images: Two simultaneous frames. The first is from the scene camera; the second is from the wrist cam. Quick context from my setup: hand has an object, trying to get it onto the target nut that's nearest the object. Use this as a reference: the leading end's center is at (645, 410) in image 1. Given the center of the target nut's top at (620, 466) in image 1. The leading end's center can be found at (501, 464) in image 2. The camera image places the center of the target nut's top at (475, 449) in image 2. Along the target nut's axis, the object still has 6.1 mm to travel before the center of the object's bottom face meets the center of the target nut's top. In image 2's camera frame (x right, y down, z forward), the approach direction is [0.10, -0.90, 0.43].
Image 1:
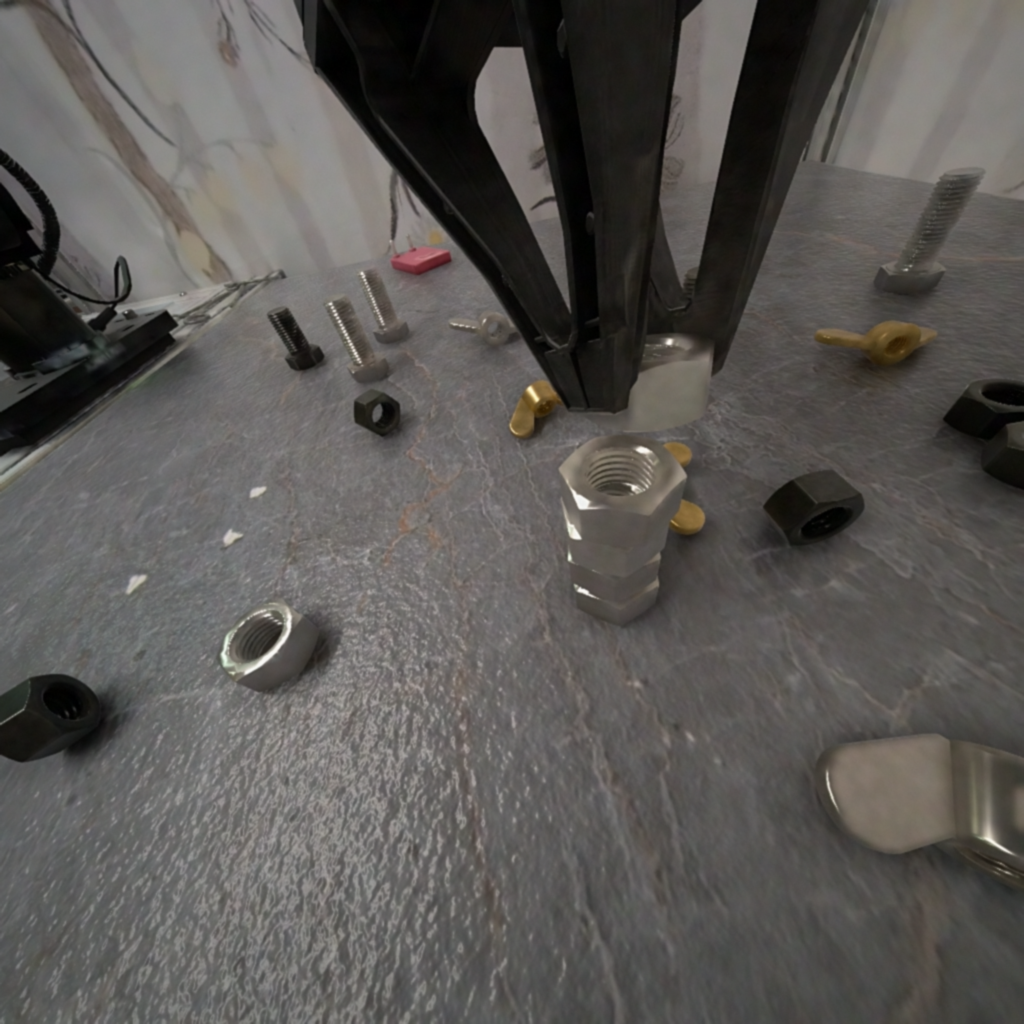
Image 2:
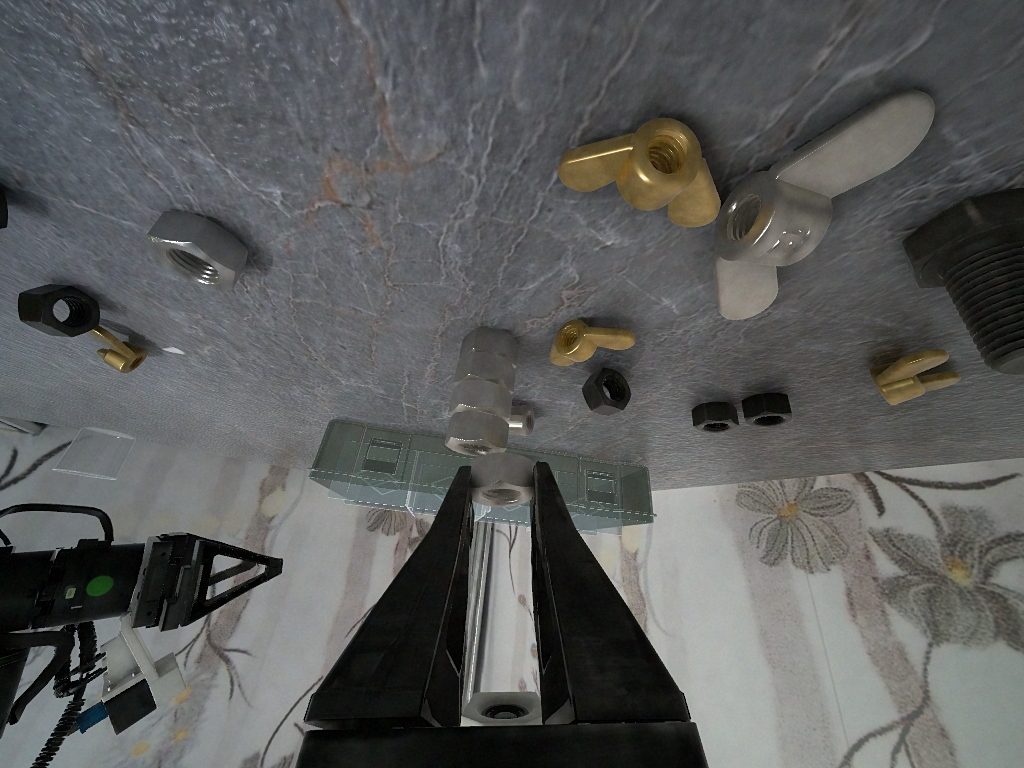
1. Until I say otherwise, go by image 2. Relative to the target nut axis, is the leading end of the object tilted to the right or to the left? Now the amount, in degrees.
Left, 6°
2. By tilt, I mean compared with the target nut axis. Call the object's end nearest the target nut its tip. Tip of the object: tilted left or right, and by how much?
Left by 6°
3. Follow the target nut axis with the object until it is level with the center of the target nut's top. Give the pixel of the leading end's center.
(503, 449)
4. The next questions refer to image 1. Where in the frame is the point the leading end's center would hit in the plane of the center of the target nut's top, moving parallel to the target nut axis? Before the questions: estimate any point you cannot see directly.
(643, 432)
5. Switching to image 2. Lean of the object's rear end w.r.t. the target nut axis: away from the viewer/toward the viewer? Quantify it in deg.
Toward, 12°
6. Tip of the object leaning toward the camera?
No
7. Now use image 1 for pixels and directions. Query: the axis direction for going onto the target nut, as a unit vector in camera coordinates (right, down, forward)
[0.18, 0.66, 0.73]
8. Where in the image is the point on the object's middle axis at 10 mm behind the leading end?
(646, 363)
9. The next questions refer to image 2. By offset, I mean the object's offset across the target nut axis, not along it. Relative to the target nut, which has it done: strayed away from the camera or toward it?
toward
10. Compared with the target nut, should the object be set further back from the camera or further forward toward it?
Further back
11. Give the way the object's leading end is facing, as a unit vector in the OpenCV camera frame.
[-0.02, -0.80, 0.60]
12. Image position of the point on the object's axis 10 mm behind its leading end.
(501, 489)
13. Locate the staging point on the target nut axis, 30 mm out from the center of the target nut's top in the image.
(463, 527)
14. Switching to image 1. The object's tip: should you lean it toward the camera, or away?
away
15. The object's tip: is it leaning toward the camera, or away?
toward
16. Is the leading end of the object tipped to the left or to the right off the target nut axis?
Right
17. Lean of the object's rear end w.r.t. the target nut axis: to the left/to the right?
Left
